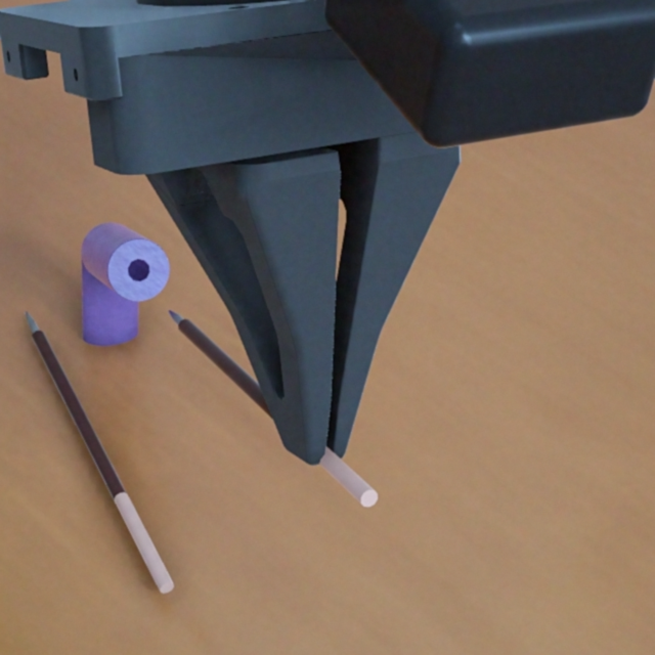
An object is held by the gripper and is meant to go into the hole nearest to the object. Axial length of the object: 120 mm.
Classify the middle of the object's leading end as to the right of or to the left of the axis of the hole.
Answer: Right
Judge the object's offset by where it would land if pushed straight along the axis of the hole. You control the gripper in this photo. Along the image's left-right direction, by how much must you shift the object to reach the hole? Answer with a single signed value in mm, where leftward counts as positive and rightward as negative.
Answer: +4.4 mm
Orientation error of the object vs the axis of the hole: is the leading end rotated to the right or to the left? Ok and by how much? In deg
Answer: 8° left
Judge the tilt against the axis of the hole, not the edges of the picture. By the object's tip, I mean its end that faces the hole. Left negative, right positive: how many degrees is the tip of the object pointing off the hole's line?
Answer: -8°
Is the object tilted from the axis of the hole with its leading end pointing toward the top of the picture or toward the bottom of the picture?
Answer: Up
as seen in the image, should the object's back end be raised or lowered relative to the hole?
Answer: it should be raised.
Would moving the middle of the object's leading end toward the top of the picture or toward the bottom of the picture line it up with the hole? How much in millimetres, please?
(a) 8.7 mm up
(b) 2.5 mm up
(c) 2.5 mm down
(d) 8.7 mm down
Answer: a
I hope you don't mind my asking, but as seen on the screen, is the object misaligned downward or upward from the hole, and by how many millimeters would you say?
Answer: Downward, 8.7 mm
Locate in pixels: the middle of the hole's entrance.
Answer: (138, 270)
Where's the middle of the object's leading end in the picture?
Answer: (169, 310)
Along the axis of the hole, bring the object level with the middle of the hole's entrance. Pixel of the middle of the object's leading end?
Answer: (155, 301)
